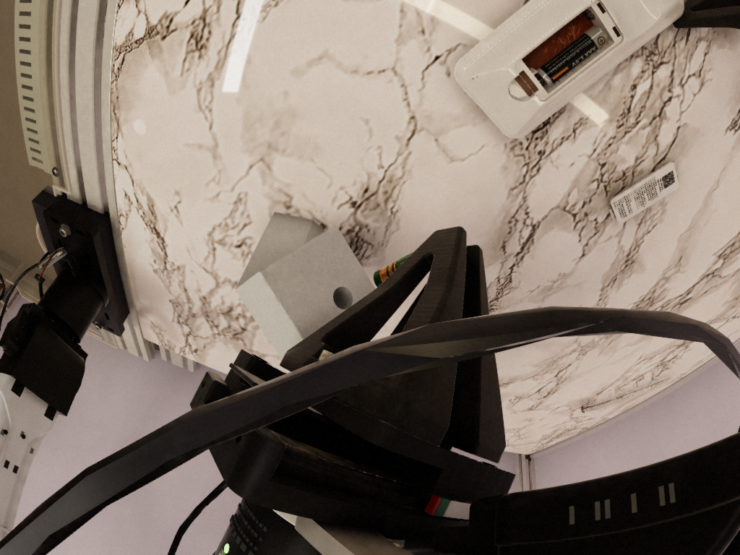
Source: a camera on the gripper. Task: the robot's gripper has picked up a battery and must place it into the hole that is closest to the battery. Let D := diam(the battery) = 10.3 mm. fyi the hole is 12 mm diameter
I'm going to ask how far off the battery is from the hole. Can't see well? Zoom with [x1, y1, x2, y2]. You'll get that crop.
[310, 240, 410, 340]
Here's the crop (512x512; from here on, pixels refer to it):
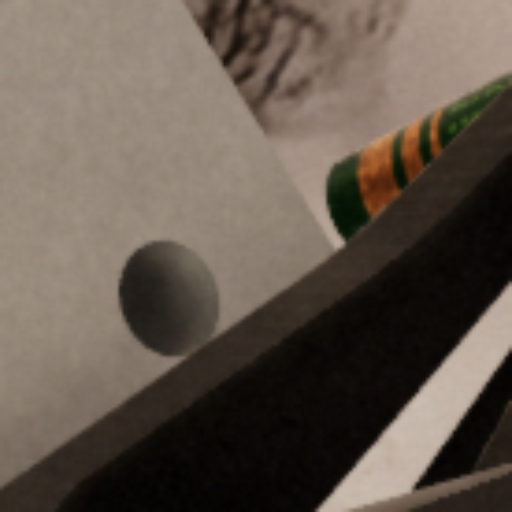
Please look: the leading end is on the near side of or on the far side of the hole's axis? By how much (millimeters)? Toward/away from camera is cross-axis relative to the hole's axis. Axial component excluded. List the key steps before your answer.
Leading end at (357, 214), hole at (170, 298)
Gap along the axis ≈ 29.3 mm
Pushed straight in, it lands at (180, 277)
Its miss has a component of 16.5 px to the far side
Scale that way ≈ 8.13 px/mm
Offset = 16.5 / 8.13 = 2.0 mm
Final answer: 2.0 mm to the far side
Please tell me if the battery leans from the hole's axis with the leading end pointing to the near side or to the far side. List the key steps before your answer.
Leading end at (357, 214)
10 mm back along its center line: (439, 174)
If it were straight, that would be at (429, 188)
The difference has a component of 16.6 px to the far side
At about 8.55 px/mm, that's 16.6 / 8.55 = 1.9 mm
Its rear end leans asin(1.9 / 10) = 11° that way, so its leading end points to the near side
Final answer: near side
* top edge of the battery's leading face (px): (334, 162)
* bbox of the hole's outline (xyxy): [118, 240, 219, 356]
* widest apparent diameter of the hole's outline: 119 px
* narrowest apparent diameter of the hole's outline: 98 px
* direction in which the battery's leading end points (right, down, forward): [-0.69, 0.35, 0.63]
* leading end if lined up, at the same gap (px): (346, 238)
